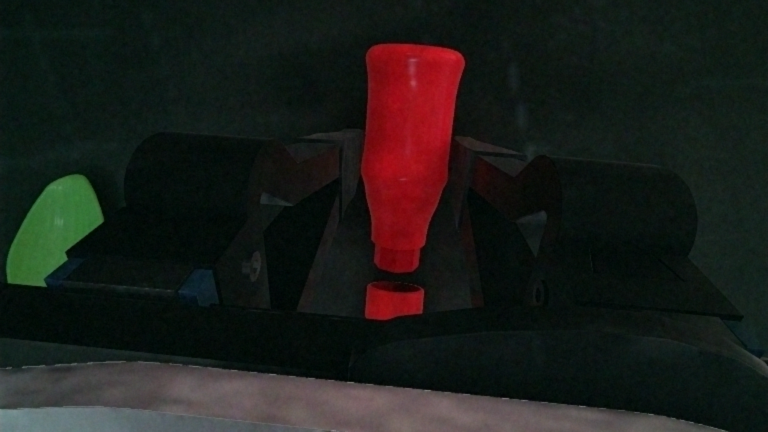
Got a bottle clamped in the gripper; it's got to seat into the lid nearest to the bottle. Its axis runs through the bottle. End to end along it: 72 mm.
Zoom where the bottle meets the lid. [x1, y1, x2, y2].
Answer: [240, 90, 480, 330]
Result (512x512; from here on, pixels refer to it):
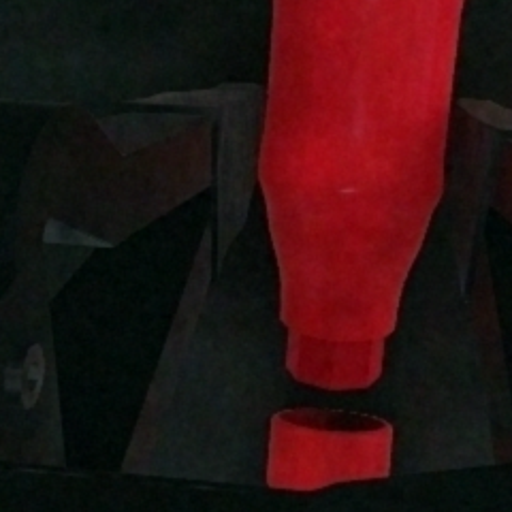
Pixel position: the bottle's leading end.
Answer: [333, 370]
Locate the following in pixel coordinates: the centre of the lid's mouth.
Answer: [332, 419]
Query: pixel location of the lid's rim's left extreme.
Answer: [280, 415]
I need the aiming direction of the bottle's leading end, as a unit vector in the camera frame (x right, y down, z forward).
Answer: [-0.08, 0.95, 0.29]
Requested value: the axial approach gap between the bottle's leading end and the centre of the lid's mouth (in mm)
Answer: 8
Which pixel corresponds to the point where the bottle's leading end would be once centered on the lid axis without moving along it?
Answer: [336, 371]
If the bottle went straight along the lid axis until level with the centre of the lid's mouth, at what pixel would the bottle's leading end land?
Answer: [329, 419]
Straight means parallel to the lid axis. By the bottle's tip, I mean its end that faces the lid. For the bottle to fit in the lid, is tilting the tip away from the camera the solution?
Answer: No
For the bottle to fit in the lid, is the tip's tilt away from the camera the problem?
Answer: Yes
